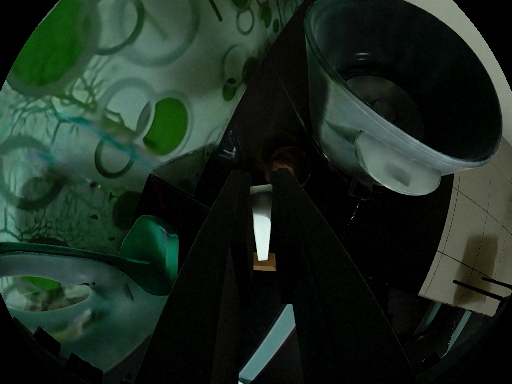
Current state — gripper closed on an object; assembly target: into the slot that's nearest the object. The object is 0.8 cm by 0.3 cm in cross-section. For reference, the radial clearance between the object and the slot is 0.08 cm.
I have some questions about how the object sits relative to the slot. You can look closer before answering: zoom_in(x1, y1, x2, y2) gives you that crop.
zoom_in(210, 210, 310, 310)
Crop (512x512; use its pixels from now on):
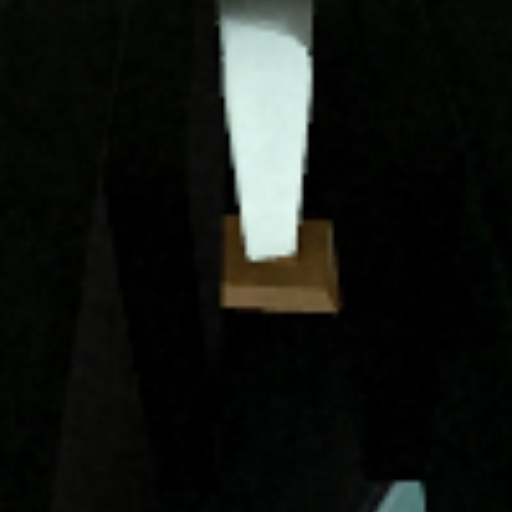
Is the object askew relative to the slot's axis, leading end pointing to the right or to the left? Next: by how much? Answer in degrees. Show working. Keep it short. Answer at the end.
Leading end at (270, 248)
50 mm back along its center line: (269, 163)
If it were straight, that would be at (216, 166)
The difference has a component of 52.5 px to the right
At about 8.61 px/mm, that's 52.5 / 8.61 = 6.1 mm
Its tail end leans asin(6.1 / 50) = 7° that way, so its leading end points to the left
=> Left, 7 deg
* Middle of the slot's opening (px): (274, 249)
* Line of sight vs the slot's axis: 13 deg
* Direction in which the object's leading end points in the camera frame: [0.04, 0.52, 0.85]
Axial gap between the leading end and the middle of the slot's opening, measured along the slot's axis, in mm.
Hard to tell when looking along the axis: about 0 to 16 mm. A look from the side would help.
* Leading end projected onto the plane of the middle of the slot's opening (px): (272, 251)
